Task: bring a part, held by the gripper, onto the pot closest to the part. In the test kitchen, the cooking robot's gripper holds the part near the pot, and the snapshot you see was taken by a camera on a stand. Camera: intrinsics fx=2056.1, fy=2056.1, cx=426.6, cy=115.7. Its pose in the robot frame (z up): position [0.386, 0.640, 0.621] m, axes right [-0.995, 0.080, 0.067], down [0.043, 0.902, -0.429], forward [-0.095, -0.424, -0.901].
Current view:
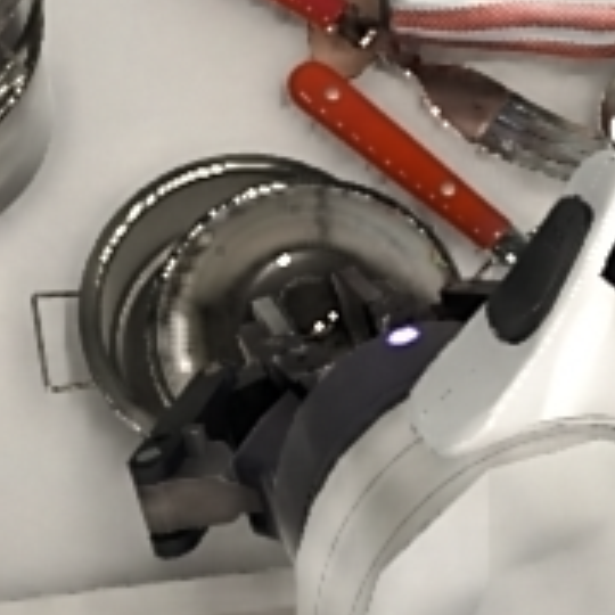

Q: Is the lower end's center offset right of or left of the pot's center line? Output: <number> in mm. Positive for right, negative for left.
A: 18.8
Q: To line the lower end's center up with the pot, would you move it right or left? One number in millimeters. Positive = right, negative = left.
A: -18.8
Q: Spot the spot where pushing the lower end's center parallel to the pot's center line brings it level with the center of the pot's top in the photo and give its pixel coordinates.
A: (309, 337)
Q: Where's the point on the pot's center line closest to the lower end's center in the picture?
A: (245, 292)
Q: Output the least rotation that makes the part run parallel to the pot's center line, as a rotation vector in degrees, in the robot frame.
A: [-1, -1, 0]
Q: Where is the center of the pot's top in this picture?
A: (246, 303)
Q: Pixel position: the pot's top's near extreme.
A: (244, 467)
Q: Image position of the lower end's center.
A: (309, 326)
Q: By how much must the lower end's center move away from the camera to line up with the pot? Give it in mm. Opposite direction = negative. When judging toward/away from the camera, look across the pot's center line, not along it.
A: 10.6
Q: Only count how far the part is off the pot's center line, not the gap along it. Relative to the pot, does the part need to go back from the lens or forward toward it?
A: Back from the lens, 10.6 mm.
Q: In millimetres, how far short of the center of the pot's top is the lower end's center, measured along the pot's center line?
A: Unclear at this size: roughly 0 to 30 mm. A closer look would settle it.
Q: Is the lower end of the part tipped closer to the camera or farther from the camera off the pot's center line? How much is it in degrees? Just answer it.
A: 0.6° closer
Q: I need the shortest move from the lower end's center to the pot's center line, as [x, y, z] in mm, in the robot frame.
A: [18.2, -11.6, 0.0]
